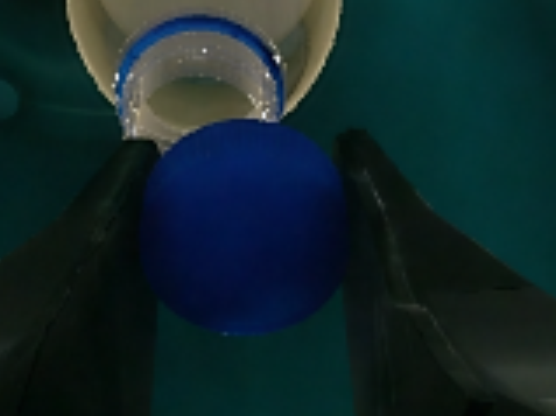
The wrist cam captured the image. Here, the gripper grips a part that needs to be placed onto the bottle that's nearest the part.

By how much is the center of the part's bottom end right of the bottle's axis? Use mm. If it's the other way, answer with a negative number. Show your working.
Leading end at (244, 210), bottle at (199, 134)
Gap along the axis ≈ 23.2 mm
Pushed straight on, it lands at (241, 134)
Its miss has a component of 42.6 px right
Scale that way ≈ 5.86 px/mm
Offset = 42.6 / 5.86 = 7.3 mm
Answer: +7.3
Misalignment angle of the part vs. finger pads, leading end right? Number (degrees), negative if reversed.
-1
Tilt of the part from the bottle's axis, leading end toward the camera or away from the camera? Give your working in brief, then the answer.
If it were straight, the part would be seen about 34° from end-on
It's seen about 31° from end-on
Its back end leans 34 - 31 = 3° toward the camera, so its leading end points away from the camera
Answer: Away
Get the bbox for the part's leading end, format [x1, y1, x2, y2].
[143, 117, 345, 292]
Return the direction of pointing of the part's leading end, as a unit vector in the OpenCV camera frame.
[-0.02, -0.57, 0.82]
